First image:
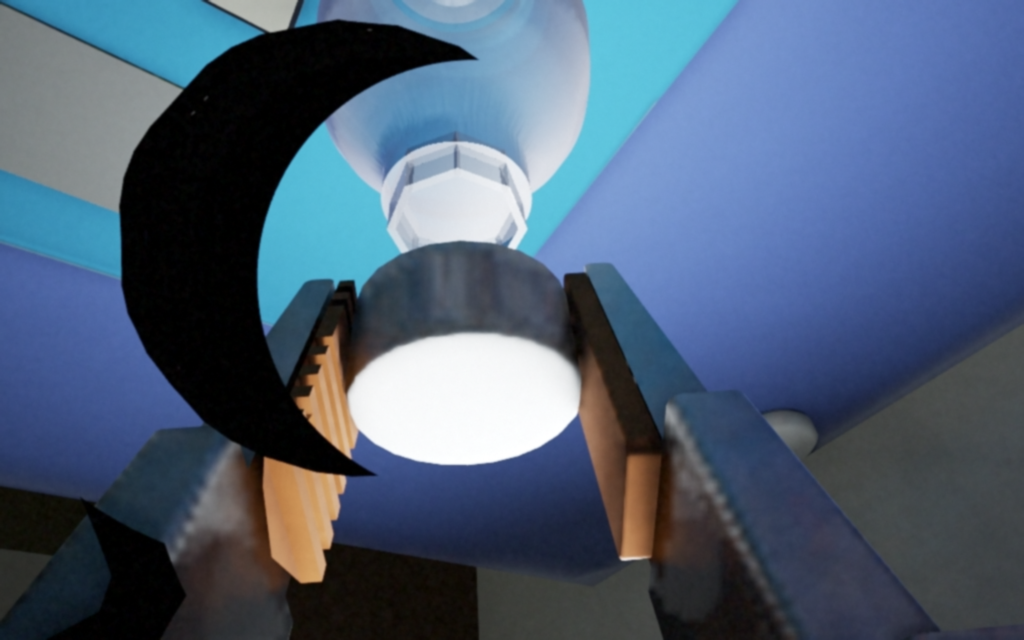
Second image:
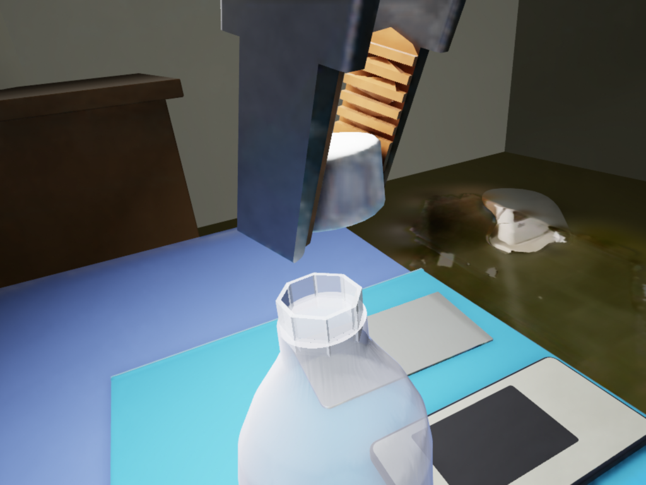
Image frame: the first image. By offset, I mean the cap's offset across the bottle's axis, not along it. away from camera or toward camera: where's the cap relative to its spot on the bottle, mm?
toward camera, 5.2 mm

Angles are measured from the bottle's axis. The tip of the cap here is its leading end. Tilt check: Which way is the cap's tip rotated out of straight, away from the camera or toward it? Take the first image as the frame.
The tip is rotated 3° toward the camera.

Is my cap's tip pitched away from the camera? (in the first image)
No.

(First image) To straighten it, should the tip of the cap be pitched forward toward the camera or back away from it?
The tip should be pitched back away from the camera.
